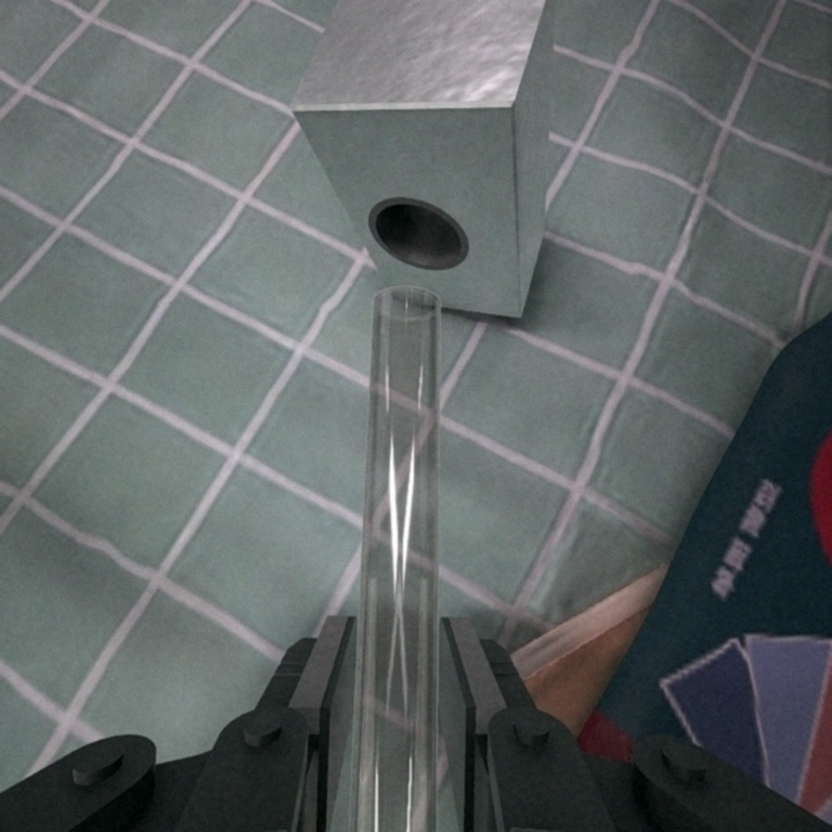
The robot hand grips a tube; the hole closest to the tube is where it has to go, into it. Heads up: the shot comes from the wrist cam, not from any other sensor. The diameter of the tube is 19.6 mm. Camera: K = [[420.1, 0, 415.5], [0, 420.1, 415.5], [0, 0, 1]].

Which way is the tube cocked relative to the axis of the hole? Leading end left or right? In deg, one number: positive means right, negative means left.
-16
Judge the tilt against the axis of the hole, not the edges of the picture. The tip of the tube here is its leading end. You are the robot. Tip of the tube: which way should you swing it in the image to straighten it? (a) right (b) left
a
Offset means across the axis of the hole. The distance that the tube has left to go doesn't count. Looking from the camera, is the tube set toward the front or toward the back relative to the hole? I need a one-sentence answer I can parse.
It is set toward the back.
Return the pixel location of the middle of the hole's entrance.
(418, 237)
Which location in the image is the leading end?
(406, 302)
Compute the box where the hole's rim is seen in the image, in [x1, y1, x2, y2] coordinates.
[375, 204, 461, 265]
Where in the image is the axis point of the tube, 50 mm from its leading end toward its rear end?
(402, 482)
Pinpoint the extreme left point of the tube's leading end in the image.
(371, 298)
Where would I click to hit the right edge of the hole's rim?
(459, 254)
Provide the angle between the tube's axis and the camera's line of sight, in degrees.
62°
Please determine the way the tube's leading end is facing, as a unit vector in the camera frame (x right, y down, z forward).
[0.02, -0.97, 0.22]
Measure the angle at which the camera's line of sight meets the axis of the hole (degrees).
56°
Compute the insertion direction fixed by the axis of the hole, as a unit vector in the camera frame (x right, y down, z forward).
[0.29, -0.93, 0.22]
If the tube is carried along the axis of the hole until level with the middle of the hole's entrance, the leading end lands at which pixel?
(418, 266)
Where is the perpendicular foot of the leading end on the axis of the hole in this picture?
(404, 277)
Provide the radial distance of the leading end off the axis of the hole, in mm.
13 mm
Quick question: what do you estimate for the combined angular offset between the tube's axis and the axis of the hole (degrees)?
16°
